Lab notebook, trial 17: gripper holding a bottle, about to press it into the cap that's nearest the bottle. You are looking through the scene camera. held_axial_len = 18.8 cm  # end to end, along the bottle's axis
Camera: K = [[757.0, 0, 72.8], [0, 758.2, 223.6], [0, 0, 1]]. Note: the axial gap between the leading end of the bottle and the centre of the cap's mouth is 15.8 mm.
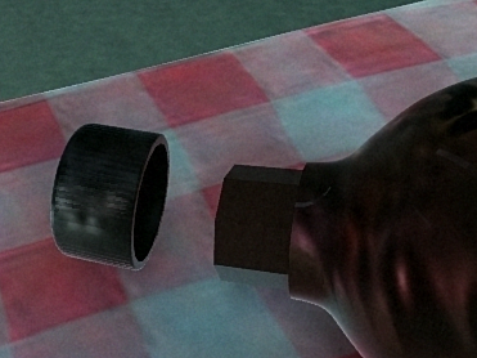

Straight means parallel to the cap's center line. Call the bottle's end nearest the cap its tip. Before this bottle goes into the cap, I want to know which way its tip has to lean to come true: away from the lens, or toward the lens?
Toward the lens
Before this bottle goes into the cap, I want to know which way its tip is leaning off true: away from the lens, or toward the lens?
Away from the lens
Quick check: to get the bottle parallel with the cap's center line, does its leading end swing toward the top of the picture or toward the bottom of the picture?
Up
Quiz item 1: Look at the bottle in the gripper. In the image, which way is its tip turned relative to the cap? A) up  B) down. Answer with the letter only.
B
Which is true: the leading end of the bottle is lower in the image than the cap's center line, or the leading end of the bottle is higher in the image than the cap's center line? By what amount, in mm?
Lower, 1.1 mm
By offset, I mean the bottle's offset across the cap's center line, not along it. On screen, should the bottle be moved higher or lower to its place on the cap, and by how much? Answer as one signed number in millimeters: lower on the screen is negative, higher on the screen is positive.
+1.1 mm
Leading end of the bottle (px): (227, 222)
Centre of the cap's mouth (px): (151, 202)
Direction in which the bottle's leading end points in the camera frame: [-0.91, -0.11, 0.40]
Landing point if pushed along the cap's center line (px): (151, 208)
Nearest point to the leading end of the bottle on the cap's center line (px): (227, 216)
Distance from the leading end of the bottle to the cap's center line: 1.5 mm
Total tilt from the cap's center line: 7 deg
